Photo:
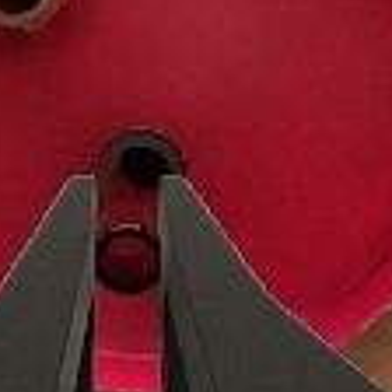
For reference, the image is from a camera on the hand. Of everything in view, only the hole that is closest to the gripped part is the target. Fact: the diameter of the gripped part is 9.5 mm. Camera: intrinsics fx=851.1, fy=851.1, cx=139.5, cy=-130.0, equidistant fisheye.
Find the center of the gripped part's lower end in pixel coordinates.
[127, 234]
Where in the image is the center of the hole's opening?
[139, 176]
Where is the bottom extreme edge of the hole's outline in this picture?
[139, 206]
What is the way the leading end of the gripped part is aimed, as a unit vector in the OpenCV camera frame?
[-0.02, 0.20, 0.98]
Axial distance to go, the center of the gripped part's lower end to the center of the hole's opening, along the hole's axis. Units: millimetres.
Can't tell exactly when looking along the axis: about 8 to 23 mm. A look from the side would help.
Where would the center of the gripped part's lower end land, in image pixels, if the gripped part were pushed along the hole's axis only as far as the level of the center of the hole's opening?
[136, 212]
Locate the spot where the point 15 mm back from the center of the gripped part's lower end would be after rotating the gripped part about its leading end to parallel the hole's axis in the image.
[116, 259]
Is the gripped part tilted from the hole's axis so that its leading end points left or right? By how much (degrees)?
Left, 6 deg
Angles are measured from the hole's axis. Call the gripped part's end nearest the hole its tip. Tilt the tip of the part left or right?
Right
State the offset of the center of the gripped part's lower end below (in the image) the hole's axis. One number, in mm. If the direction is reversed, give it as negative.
6.1
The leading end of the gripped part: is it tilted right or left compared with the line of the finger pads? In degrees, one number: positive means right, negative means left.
0
